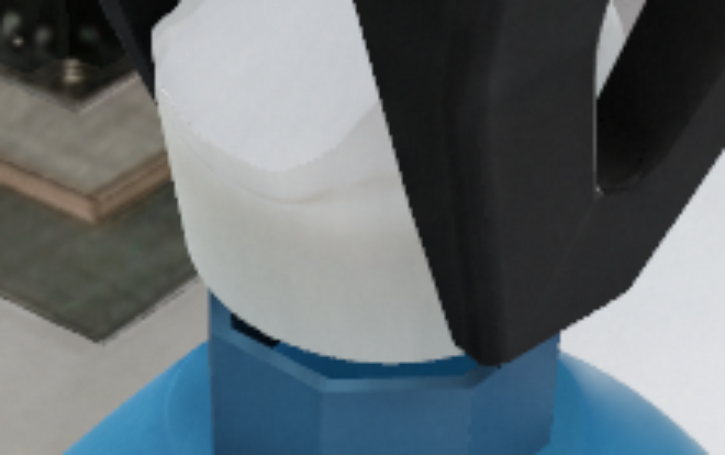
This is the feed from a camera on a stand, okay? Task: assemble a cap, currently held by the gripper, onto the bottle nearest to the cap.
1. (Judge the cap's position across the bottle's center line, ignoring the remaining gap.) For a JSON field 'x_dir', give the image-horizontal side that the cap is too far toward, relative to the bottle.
right
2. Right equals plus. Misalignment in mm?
1.1 mm
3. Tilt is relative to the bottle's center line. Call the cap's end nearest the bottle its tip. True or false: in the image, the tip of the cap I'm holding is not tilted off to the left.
True
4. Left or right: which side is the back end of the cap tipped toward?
Left
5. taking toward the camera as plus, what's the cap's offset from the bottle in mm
-4.6 mm
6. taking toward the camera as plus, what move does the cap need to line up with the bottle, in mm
+4.6 mm
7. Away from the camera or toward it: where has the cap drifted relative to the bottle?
Away from it
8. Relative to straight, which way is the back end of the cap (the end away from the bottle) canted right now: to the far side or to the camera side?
Camera side
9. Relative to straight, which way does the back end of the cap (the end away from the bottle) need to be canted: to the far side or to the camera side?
Far side
